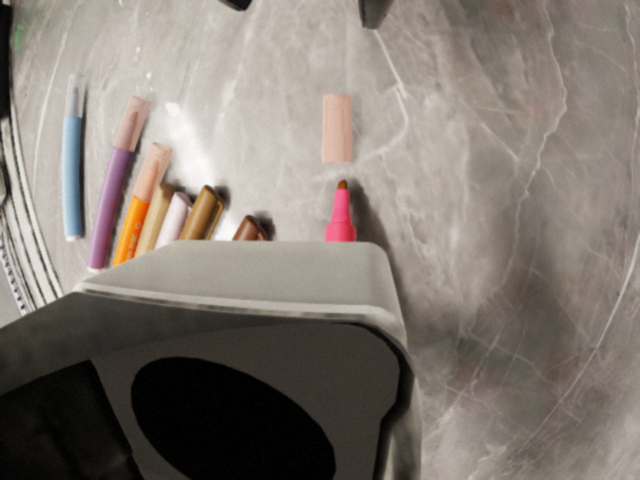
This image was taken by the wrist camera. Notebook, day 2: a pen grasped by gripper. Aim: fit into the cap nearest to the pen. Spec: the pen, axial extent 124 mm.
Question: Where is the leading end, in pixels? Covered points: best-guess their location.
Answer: (343, 179)

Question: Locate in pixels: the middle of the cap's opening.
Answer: (336, 162)

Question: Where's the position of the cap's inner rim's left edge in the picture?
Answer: (326, 162)

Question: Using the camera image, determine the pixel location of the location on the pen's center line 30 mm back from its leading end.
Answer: (341, 234)

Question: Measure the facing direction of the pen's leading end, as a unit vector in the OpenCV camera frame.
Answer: [0.06, -0.96, 0.28]

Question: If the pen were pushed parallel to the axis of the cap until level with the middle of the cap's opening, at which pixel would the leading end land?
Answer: (343, 162)

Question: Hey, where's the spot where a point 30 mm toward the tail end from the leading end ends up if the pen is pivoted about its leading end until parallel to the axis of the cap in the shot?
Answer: (342, 236)

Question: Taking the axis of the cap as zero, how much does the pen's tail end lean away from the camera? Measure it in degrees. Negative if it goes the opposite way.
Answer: -28

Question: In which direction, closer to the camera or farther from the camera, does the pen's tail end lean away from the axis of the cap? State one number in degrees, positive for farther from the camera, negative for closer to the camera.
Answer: -28

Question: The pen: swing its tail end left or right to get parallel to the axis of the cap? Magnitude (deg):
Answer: right, 2°

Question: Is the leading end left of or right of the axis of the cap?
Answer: right
